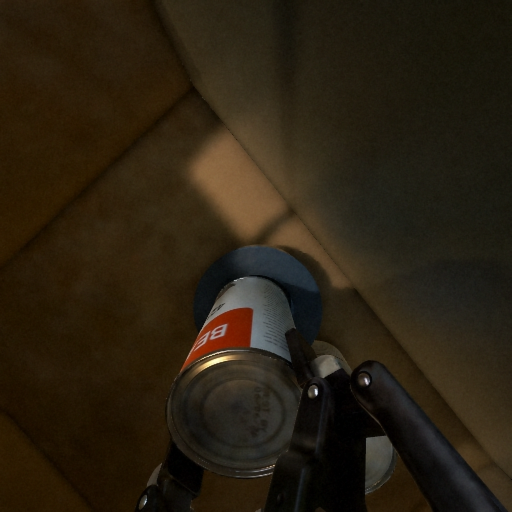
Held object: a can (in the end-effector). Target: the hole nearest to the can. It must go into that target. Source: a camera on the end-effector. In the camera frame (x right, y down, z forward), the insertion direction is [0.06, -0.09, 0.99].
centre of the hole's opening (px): (256, 311)
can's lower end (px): (251, 312)
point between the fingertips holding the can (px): (244, 365)
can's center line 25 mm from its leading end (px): (250, 325)
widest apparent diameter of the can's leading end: 76 px
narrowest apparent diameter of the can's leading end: 70 px
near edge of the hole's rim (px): (263, 275)
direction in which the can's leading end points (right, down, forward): [0.02, -0.20, 0.98]
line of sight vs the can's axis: 27°
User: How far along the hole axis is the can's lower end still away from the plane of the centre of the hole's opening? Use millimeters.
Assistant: Hard to tell at this size: probably 3 to 27 mm. A closer look would help.
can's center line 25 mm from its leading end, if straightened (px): (249, 322)
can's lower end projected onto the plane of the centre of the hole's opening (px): (252, 309)
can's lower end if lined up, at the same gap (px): (256, 314)
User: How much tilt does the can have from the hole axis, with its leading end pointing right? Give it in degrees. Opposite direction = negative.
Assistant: -3
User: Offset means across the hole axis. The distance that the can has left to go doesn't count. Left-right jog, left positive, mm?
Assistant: -4.5 mm
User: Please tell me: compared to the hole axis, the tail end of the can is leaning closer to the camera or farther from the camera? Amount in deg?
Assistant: 6° farther
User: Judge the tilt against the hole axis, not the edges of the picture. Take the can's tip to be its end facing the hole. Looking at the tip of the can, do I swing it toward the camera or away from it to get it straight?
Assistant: Away
